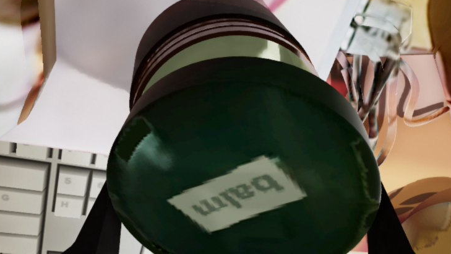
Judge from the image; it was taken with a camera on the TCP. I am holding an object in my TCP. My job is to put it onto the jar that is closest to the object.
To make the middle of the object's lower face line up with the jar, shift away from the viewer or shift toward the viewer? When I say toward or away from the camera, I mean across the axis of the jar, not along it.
toward

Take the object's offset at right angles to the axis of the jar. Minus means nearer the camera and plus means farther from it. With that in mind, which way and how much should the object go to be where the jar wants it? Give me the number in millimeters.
-3.4 mm

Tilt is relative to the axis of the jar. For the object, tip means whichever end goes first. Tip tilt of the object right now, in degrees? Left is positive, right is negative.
-14°

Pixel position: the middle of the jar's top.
(231, 126)

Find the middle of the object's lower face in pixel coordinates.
(242, 168)

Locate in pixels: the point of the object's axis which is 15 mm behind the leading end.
(239, 202)

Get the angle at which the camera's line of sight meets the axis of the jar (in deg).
33°

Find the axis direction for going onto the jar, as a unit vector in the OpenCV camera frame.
[-0.15, -0.51, 0.84]

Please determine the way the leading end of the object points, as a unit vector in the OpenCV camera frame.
[0.09, -0.56, 0.82]

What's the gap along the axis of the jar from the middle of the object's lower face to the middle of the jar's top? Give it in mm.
20.9 mm

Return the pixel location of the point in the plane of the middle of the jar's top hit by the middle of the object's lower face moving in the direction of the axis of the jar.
(232, 134)
